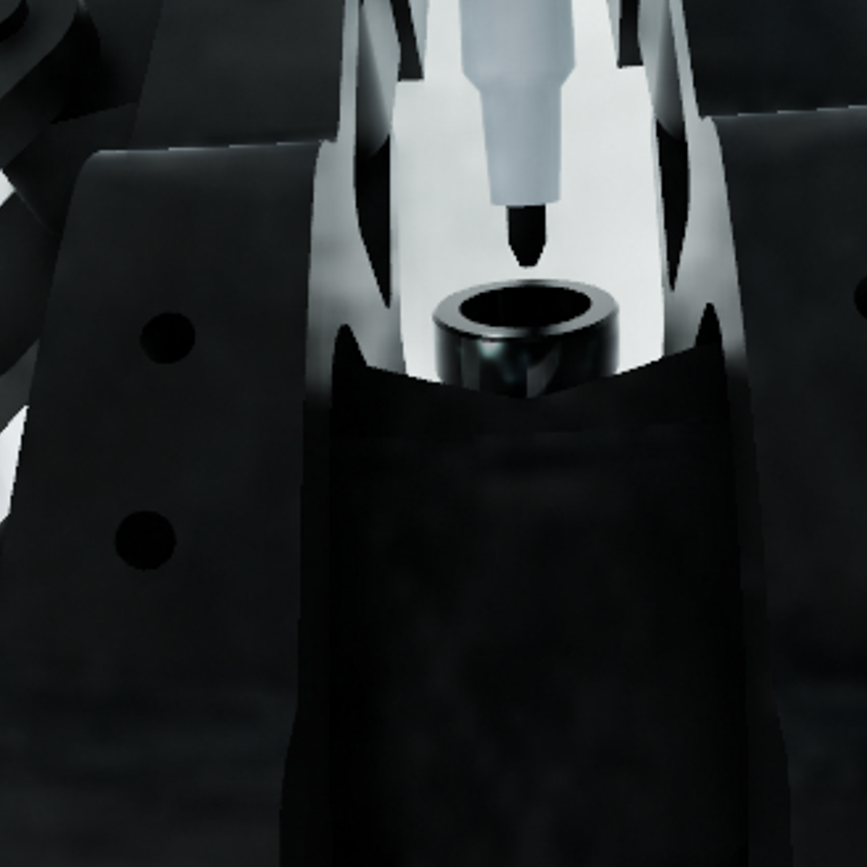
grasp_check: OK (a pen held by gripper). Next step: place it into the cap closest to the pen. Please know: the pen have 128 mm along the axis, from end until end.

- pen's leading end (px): [528, 267]
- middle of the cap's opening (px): [525, 305]
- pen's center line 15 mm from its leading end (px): [521, 116]
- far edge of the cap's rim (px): [524, 285]
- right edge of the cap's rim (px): [592, 301]
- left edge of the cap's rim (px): [458, 308]
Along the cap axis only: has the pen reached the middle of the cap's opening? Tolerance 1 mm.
yes
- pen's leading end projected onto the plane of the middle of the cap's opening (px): [528, 273]
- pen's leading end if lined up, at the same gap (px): [525, 299]
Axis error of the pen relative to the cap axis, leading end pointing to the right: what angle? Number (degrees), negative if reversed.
0
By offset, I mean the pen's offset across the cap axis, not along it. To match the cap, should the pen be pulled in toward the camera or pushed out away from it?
Pulled in
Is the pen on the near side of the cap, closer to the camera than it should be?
No
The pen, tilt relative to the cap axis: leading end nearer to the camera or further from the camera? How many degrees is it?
6 degrees nearer
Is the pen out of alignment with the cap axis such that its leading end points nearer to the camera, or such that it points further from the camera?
nearer
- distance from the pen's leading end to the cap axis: 0.0097 m
